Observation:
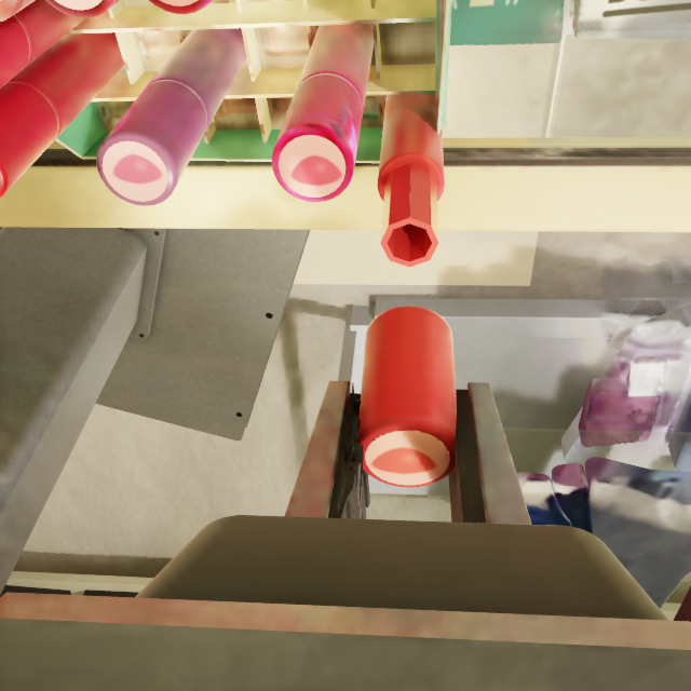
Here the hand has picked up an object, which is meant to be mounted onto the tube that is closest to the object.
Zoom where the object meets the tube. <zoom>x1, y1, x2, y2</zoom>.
<zoom>150, 110, 580, 540</zoom>
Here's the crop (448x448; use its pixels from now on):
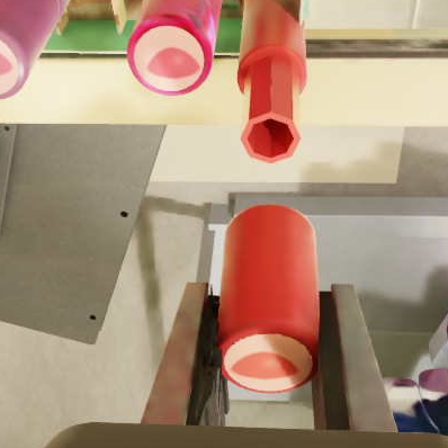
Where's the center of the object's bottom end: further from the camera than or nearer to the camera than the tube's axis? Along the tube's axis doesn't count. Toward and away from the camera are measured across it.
further
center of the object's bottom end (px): [269, 238]
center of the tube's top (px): [270, 138]
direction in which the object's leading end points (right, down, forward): [0.08, -0.66, 0.75]
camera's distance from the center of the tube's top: 15.8 cm
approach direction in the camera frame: [0.08, -0.65, 0.75]
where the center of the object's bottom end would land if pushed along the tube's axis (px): [271, 152]
